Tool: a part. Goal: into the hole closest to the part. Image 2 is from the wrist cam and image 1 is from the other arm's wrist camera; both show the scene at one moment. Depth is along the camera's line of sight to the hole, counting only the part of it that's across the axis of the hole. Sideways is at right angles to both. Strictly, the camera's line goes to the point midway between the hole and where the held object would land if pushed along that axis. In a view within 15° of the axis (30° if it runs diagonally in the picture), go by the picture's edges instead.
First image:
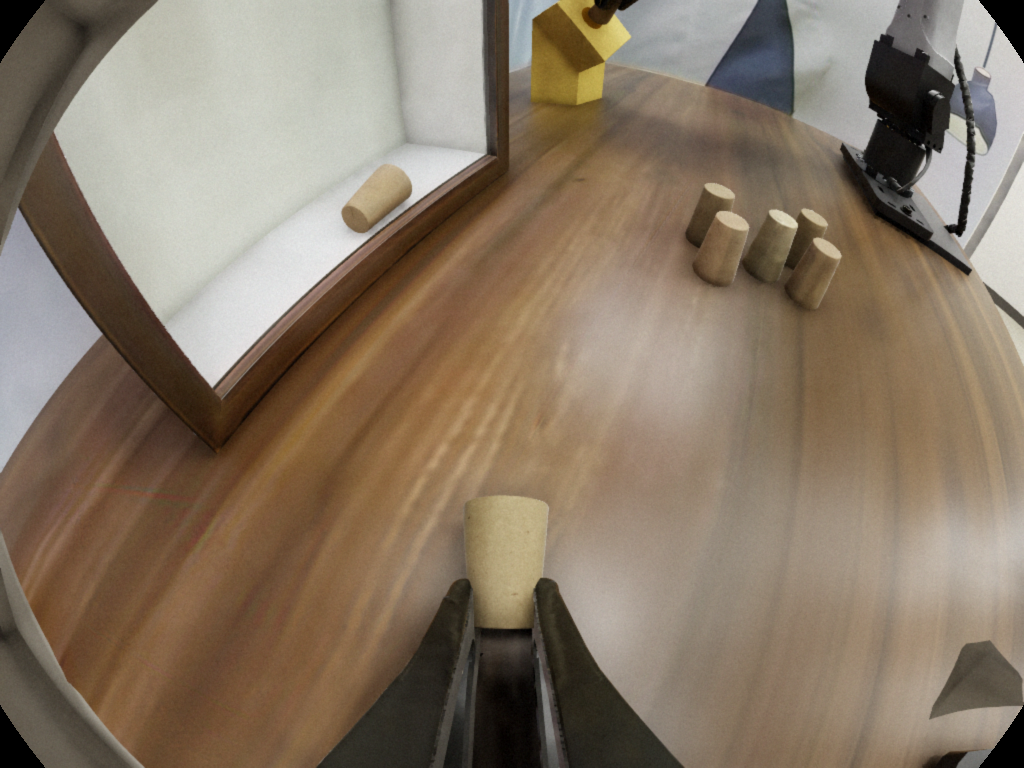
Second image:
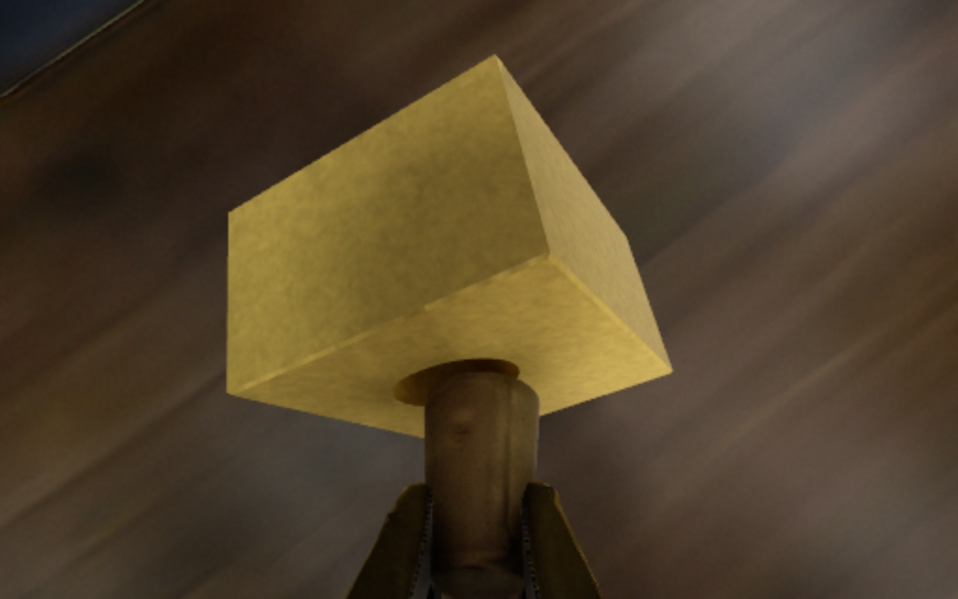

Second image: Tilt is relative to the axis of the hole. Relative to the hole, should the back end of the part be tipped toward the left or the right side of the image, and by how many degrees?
Toward the right side, 11 degrees

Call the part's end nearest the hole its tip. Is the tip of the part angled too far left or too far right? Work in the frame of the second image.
Too far right

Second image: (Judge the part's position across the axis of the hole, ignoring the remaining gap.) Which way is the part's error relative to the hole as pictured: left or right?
Right

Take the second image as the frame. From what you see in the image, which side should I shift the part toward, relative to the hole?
The left

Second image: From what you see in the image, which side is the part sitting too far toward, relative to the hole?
The right

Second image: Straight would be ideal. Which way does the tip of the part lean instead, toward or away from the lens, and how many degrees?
Away from the lens, 15°

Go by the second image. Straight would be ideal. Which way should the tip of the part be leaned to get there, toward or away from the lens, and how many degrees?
Toward the lens, 15°
